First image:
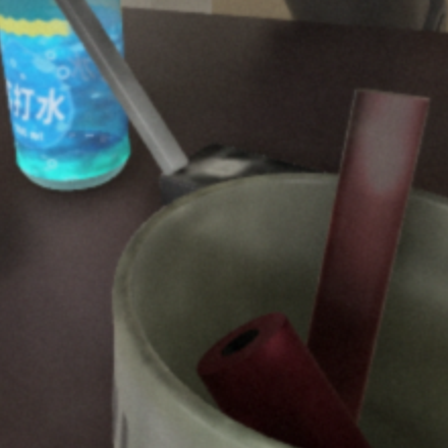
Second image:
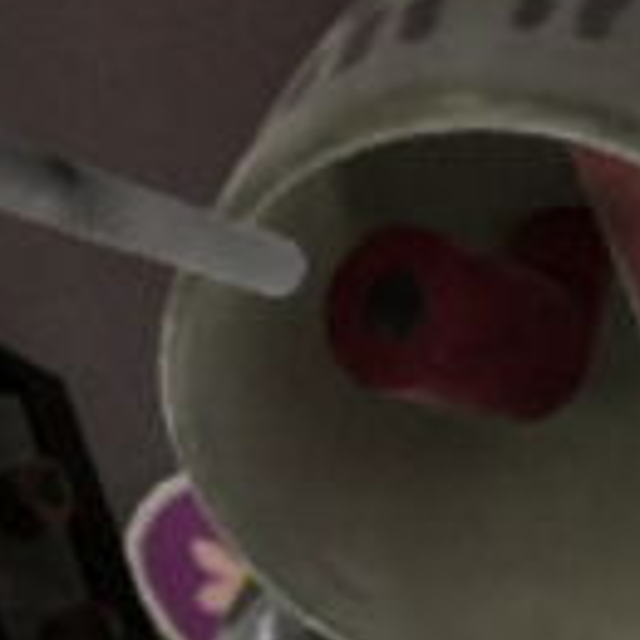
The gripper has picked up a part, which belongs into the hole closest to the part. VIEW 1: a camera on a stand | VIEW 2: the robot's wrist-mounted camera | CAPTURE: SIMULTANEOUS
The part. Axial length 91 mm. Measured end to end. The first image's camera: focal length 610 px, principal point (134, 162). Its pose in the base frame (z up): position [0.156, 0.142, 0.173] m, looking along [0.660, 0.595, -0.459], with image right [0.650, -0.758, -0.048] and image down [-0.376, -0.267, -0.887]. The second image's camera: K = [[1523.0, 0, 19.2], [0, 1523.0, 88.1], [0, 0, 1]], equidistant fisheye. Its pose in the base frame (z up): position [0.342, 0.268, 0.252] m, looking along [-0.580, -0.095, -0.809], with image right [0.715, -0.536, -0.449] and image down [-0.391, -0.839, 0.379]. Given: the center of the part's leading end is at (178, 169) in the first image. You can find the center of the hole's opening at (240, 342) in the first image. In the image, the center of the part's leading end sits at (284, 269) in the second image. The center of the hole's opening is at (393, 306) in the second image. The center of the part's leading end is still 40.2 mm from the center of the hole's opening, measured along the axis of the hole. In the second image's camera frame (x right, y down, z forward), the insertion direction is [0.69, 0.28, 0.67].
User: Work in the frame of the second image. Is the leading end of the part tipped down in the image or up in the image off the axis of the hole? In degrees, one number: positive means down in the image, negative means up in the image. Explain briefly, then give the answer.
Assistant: Leading end at (284, 269)
30 mm back along its center line: (119, 212)
If it were straight, that would be at (116, 213)
The difference has a component of 1.3 px up in the image
At about 9.93 px/mm, that's 1.3 / 9.93 = 0.1 mm
Its rear end leans asin(0.1 / 30) = 0° that way
Answer: 0
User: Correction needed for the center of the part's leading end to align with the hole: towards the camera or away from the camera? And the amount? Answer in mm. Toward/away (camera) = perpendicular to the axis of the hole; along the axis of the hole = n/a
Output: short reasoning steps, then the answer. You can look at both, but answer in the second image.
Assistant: The second image: leading end at (284, 269), hole at (393, 306)
The first image: leading end at (178, 169), hole at (240, 342)
Let g be the gap along the axis, d the offset away from the second image's camera, and s the offset downward in the second image
s ≈ -0.1 mm
In the second image it looks 13.3 mm out along the axis: 0.53 g + 0.85 d = 13.3
In the first image it looks 39.0 mm out along the axis: 0.96 g - 0.03 d - 0.27 s = 39.0
Solving: g = 40.3 mm, d = -9.5 mm
Answer: away, 9.5 mm
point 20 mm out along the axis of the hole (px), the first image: (191, 266)
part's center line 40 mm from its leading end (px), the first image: (86, 26)
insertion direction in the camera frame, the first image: [0.54, 0.84, -0.05]
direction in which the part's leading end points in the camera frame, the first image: [0.53, 0.84, -0.06]
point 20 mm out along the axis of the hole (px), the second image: (315, 280)
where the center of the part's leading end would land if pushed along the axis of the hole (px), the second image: (449, 323)
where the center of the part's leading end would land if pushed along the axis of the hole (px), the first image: (274, 318)
